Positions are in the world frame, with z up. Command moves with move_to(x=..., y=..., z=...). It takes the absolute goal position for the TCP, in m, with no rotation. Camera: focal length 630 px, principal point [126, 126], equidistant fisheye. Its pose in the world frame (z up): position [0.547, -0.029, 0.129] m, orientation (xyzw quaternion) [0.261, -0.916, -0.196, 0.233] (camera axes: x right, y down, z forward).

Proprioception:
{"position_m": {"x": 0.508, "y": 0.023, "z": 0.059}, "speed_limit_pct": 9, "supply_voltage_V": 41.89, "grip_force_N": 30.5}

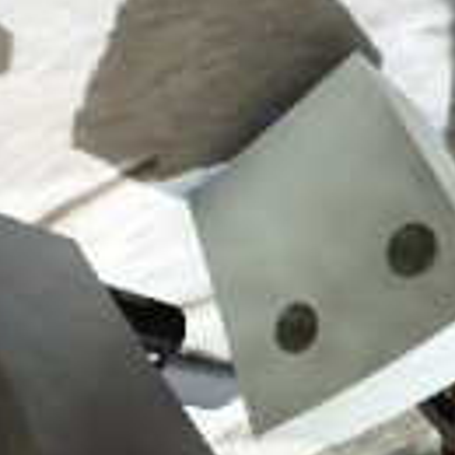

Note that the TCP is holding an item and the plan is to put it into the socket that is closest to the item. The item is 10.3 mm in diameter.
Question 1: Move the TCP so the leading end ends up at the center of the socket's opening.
move_to(x=0.477, y=0.014, z=0.059)
